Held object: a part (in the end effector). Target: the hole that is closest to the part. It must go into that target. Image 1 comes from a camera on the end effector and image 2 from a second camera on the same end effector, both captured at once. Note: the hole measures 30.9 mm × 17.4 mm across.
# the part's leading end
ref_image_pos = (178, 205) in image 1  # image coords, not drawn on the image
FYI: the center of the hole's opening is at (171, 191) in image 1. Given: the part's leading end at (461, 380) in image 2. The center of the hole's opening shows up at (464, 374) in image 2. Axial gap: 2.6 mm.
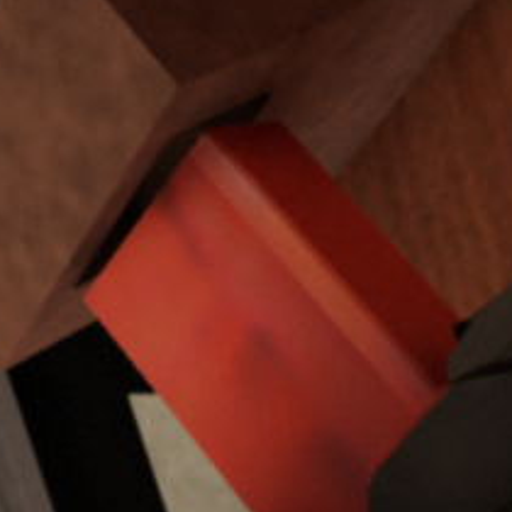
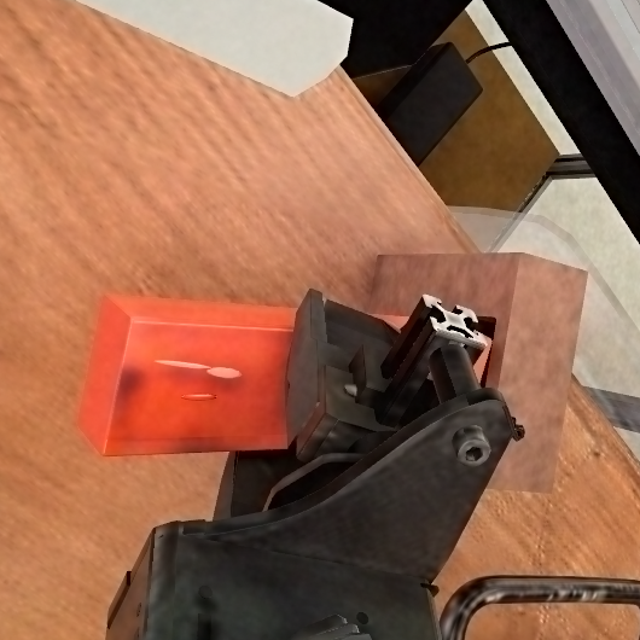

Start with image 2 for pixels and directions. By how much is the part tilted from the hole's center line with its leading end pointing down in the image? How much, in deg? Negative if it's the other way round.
-5
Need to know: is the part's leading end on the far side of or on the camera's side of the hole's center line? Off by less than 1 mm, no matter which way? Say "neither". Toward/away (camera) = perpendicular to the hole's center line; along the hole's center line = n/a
camera's side
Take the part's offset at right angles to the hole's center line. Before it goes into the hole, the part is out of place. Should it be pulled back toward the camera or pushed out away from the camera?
Pushed out
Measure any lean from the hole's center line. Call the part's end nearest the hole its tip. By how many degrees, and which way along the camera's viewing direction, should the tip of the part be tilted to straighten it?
6° toward the camera
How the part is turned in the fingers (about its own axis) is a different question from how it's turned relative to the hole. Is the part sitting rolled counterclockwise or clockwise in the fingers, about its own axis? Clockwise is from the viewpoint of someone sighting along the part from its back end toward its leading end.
counterclockwise
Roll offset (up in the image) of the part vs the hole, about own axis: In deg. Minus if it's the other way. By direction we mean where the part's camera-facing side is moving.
-16
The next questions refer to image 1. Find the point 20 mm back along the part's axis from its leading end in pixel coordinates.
(282, 338)
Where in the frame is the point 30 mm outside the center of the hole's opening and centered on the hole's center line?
(335, 391)
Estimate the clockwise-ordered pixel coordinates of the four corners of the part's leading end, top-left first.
(204, 123), (282, 117), (155, 277), (74, 294)
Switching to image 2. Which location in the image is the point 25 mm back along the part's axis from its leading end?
(385, 377)
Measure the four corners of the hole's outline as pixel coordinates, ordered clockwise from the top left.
(453, 314), (496, 317), (476, 439), (434, 429)
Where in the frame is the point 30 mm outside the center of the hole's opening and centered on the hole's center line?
(368, 357)
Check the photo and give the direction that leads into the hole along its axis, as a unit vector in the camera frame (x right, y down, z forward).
[0.80, 0.15, 0.58]
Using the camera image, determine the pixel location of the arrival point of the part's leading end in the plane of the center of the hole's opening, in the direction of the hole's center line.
(468, 382)
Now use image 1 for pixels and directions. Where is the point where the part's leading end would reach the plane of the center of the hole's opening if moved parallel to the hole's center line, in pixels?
(164, 189)
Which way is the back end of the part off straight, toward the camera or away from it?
Toward the camera, by 8°.
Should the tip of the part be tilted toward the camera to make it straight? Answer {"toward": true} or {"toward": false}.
{"toward": true}
